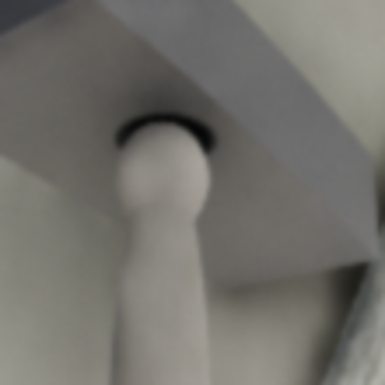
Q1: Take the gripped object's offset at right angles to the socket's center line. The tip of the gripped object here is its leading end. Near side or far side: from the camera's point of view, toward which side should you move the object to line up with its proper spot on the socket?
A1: Far side
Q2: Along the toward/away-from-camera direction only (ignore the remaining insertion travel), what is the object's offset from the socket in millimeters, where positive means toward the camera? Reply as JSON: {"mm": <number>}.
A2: {"mm": 7.4}
